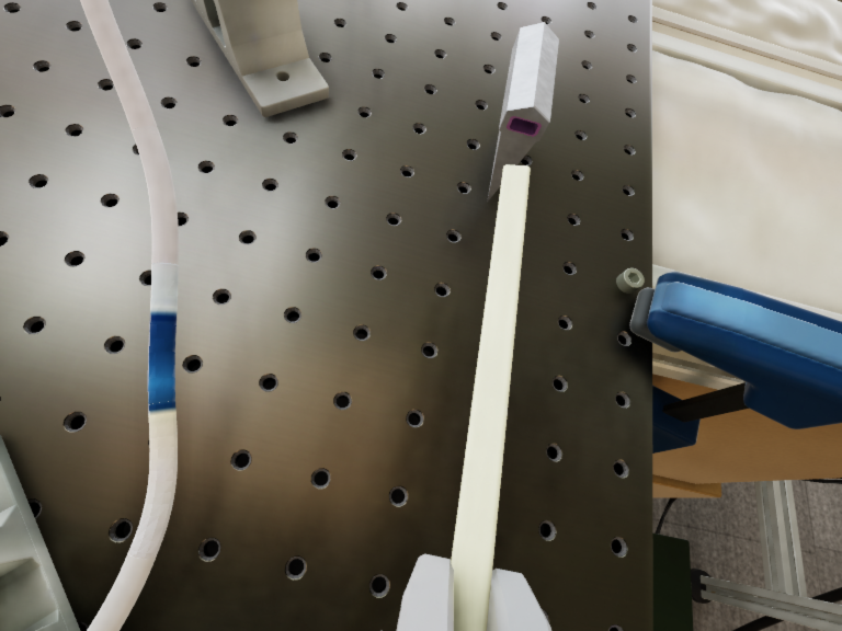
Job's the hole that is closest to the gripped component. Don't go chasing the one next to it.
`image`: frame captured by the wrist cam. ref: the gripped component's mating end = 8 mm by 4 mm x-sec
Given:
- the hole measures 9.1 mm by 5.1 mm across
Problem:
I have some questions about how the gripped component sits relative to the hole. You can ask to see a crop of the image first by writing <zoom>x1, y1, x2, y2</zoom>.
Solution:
<zoom>400, 50, 650, 300</zoom>
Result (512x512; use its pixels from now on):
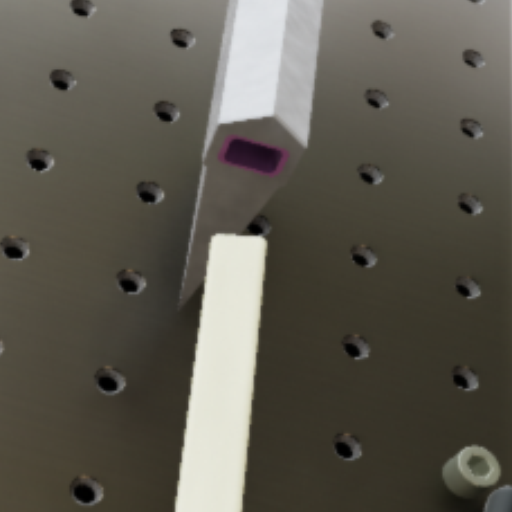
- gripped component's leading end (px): [238, 243]
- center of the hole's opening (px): [253, 156]
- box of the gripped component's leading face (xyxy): [210, 231, 266, 254]
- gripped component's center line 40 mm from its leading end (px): [213, 467]
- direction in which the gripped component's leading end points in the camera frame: [0.18, -0.87, 0.46]
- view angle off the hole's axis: 42°
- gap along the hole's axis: 27.0 mm
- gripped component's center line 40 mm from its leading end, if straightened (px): [205, 477]
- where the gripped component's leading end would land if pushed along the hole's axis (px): [256, 113]
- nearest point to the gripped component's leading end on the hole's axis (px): [235, 282]

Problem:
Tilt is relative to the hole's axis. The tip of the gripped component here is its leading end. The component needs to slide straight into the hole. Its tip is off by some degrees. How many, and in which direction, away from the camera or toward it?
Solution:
4 degrees, away from the camera.

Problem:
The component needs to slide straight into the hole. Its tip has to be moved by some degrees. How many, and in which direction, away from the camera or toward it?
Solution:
4 degrees, toward the camera.

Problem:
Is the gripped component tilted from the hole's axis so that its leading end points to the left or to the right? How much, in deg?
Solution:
left, 1°

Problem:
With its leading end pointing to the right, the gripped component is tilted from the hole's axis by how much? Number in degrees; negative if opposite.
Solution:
-1

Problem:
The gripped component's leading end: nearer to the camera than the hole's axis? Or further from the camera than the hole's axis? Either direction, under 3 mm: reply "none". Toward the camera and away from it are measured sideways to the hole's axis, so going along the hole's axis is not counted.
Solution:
nearer

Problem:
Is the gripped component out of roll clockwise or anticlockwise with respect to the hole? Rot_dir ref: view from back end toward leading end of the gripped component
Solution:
anticlockwise

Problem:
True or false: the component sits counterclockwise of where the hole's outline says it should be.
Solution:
True.
